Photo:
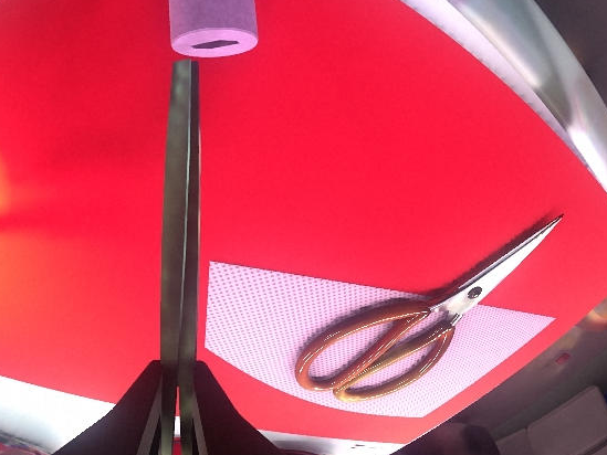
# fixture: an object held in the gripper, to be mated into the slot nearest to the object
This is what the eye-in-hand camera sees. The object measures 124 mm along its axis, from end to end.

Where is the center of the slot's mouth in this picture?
(214, 44)
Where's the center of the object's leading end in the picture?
(185, 60)
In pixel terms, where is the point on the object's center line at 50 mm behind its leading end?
(180, 250)
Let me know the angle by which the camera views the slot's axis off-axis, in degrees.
71 deg
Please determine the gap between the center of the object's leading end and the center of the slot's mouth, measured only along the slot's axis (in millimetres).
4.4 mm
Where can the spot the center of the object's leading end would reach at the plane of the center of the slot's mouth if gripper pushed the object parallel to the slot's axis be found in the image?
(184, 45)
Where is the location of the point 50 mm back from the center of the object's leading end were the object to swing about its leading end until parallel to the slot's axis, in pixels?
(196, 248)
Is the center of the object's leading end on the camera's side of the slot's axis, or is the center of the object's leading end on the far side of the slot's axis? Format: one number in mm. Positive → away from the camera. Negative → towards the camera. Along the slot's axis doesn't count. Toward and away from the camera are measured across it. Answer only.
-0.6
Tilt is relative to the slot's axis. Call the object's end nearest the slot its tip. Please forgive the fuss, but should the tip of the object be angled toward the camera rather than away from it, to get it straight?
Yes
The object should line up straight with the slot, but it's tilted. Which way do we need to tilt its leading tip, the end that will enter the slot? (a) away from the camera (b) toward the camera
b
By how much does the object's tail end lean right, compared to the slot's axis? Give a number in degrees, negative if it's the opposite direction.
-4
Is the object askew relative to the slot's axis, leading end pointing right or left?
Right
